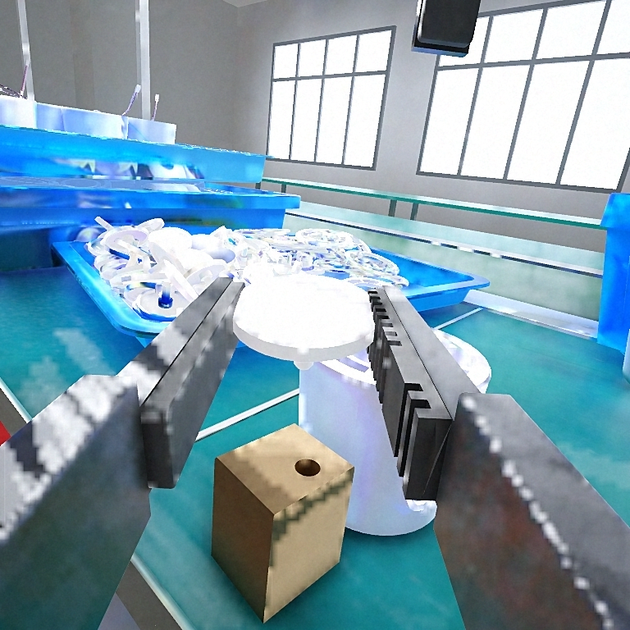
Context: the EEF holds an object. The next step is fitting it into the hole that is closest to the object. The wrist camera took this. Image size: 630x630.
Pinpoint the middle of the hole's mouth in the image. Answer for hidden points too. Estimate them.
x=307, y=467

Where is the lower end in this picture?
x=303, y=366

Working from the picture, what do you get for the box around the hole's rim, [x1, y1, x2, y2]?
[294, 458, 320, 476]

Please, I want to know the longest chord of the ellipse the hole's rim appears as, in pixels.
26

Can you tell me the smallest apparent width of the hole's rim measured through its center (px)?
17

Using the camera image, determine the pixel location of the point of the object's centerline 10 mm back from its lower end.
x=305, y=329

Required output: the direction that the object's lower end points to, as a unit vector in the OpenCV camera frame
[-0.05, 0.87, 0.49]

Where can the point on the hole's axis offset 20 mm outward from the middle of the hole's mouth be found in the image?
x=316, y=398

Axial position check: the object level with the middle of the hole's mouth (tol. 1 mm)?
no

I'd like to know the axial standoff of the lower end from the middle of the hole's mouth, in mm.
27

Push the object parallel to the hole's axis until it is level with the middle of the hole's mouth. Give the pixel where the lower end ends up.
x=293, y=461

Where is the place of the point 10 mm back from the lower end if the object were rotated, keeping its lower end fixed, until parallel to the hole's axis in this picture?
x=307, y=326

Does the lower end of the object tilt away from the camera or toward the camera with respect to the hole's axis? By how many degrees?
11.0 degrees away

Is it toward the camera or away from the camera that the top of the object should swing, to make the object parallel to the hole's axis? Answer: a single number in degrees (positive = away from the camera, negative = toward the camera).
11.0

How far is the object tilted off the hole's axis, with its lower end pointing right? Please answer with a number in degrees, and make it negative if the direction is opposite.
2.7

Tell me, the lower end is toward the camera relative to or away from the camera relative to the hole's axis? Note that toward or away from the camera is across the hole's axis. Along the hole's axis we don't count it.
away

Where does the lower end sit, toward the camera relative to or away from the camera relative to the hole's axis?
away

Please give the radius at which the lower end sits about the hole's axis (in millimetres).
4

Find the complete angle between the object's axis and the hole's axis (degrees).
11.4
